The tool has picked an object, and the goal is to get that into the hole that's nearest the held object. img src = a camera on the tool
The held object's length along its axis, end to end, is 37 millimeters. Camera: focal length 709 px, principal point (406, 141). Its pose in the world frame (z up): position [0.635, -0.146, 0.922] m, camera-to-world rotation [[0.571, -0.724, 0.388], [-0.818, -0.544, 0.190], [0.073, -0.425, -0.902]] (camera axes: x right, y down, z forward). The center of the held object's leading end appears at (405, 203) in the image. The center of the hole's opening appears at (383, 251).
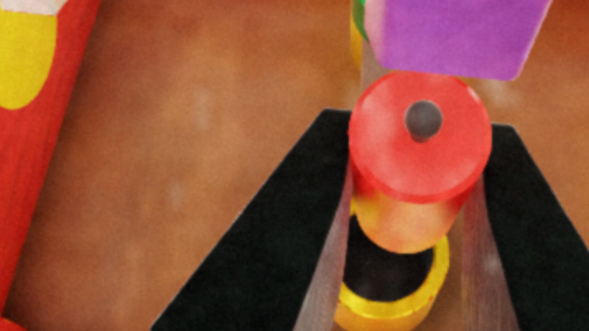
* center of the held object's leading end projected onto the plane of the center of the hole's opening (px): (400, 227)
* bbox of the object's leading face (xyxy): [355, 155, 455, 254]
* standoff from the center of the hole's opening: 10.6 mm
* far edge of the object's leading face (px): (413, 156)
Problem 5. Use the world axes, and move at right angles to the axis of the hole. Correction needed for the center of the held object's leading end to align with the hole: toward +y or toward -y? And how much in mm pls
-y, 0.1 mm
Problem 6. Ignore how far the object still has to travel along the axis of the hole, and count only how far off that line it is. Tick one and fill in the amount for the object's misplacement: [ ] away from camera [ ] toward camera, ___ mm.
Away from camera, 4.1 mm
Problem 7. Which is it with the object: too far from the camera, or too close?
Too far from the camera, 4.1 mm.
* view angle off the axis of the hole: 17°
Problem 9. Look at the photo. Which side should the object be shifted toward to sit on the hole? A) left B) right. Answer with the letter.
A
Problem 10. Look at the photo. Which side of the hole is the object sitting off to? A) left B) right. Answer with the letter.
B
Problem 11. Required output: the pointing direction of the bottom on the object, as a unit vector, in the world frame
[0.12, 0.06, -0.99]
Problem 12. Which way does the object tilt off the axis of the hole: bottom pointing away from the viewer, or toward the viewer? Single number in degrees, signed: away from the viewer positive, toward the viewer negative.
8
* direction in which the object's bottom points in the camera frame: [-0.05, 0.30, 0.95]
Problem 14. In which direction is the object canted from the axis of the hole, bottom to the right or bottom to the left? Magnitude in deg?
0°
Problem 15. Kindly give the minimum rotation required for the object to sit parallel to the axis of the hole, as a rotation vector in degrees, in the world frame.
[-3, 7, 0]
